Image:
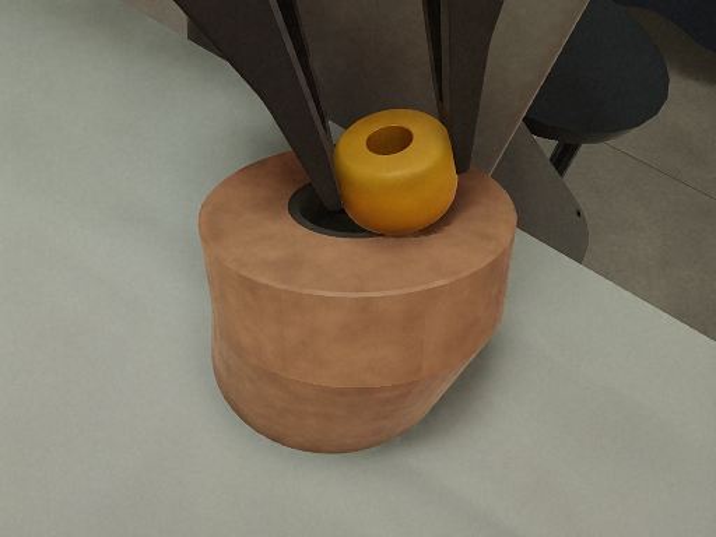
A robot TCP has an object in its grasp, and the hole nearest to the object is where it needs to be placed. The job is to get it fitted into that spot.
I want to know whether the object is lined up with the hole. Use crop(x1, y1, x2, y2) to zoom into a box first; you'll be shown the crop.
crop(260, 40, 620, 400)
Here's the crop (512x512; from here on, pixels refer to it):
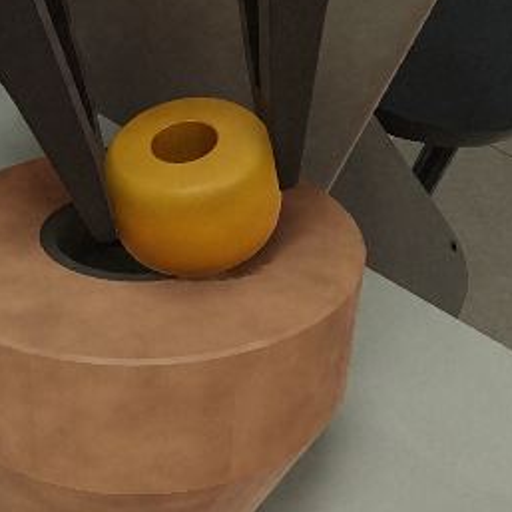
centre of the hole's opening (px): (138, 231)
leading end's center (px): (200, 228)
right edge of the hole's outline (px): (223, 231)
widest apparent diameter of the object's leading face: 151 px
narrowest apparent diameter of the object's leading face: 101 px
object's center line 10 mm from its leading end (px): (191, 182)
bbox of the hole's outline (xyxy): [53, 194, 223, 273]
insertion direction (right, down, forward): [0.01, 0.83, 0.55]
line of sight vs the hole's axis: 62°
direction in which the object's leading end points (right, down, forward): [0.19, 0.66, 0.73]
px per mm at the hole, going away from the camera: 2.6
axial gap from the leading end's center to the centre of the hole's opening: 3.4 mm
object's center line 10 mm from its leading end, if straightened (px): (202, 173)
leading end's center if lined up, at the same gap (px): (138, 214)
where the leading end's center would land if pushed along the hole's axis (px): (199, 245)
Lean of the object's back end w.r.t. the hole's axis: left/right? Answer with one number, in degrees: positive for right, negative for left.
-10
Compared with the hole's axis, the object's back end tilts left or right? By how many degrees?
left, 10°
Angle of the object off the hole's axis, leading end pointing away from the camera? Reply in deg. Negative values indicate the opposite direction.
14
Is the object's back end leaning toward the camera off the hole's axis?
yes
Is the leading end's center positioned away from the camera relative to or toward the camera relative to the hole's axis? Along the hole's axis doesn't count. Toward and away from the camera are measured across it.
toward
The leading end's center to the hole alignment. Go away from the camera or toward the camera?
away
